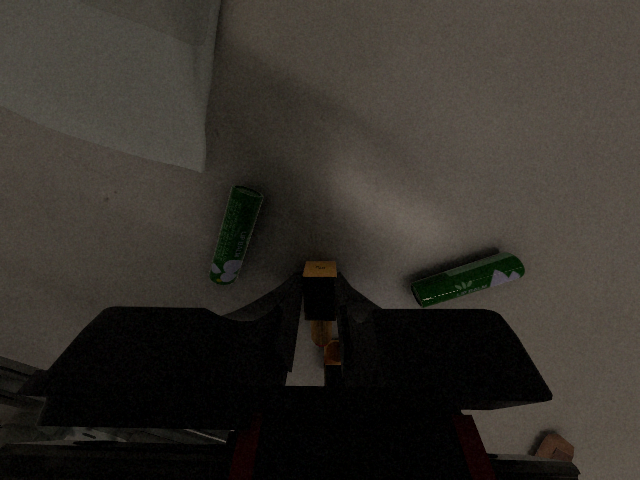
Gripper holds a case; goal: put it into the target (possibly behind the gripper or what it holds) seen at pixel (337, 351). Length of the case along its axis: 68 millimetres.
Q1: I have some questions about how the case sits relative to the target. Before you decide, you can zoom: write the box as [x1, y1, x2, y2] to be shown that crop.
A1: [280, 280, 390, 390]
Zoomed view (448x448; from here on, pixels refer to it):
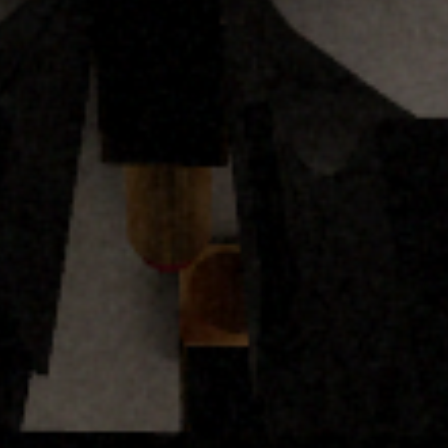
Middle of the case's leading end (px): (169, 247)
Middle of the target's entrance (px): (235, 289)
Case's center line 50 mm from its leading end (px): (165, 39)
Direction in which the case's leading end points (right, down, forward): [0.02, 0.94, 0.35]
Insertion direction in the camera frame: [0.02, 0.94, 0.34]
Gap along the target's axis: 9.8 mm
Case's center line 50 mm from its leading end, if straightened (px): (163, 37)
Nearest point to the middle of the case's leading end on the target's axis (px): (235, 253)
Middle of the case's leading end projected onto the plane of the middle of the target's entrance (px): (170, 283)

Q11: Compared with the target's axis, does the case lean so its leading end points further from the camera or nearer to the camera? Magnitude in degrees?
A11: Further, 1 degree

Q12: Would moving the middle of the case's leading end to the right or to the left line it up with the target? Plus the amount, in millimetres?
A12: Right, 13.3 mm

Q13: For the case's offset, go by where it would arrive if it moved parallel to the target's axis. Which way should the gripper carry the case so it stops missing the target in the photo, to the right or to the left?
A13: It should carry it to the right.

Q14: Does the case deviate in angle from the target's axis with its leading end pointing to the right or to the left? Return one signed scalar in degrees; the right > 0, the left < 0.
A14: 0
